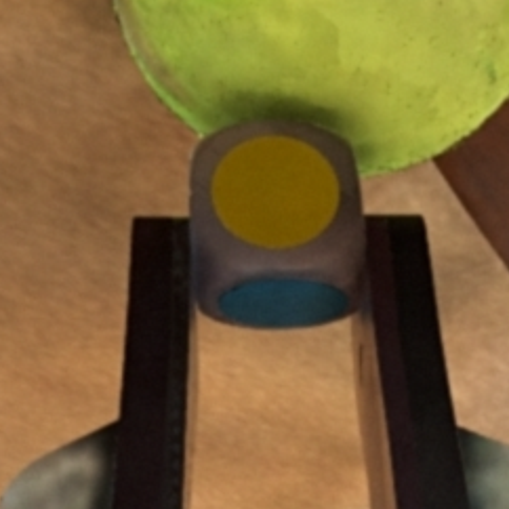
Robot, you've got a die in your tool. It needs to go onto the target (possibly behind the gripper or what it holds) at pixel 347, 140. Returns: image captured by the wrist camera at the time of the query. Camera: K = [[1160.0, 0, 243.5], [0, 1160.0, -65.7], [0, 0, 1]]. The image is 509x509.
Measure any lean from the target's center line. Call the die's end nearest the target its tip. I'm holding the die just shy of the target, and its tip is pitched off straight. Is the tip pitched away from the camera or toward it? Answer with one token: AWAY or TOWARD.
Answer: TOWARD
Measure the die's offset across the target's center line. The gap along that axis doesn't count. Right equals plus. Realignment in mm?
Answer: 10 mm
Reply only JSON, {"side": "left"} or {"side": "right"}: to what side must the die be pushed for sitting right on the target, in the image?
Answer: {"side": "right"}
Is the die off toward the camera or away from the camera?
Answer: toward the camera
